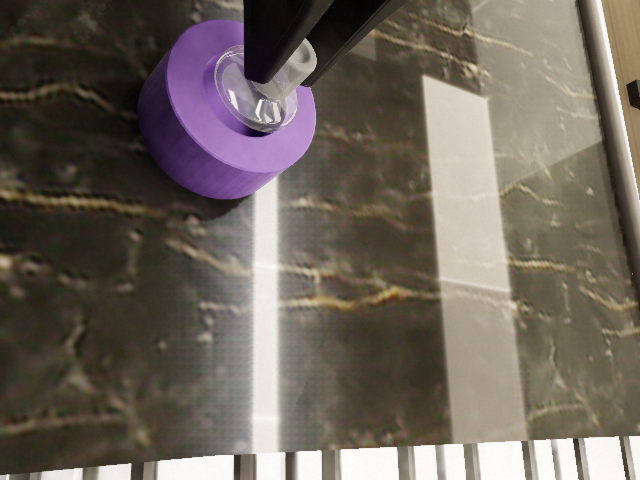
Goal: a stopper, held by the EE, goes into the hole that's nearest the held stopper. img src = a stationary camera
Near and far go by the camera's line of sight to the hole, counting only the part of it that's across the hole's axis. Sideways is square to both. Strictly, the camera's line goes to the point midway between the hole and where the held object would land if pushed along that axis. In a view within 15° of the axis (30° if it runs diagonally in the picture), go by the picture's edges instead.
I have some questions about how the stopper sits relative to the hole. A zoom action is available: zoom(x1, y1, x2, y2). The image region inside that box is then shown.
zoom(160, 30, 330, 200)
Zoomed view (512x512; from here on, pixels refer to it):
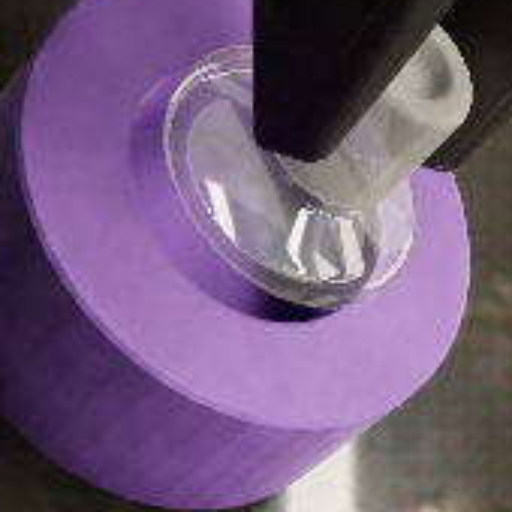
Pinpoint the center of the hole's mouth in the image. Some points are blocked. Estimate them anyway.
x=258, y=191
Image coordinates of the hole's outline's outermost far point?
x=332, y=118
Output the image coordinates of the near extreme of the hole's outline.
x=177, y=271
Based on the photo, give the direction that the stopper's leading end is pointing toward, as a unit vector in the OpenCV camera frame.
[-0.62, 0.38, 0.69]
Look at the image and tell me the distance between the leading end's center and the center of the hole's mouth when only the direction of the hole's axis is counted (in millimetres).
4.2
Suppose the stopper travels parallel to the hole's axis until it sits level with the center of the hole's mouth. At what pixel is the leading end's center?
x=265, y=202
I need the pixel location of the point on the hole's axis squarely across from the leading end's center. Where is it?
x=272, y=177
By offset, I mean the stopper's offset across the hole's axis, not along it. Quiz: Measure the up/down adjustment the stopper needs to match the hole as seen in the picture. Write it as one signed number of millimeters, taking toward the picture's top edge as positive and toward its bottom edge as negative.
+1.7 mm
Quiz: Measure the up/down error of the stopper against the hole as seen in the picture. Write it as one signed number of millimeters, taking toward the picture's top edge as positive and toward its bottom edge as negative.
-1.7 mm
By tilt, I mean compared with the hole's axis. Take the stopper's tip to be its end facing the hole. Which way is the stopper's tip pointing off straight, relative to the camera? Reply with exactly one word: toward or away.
toward
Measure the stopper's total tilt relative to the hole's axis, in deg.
8
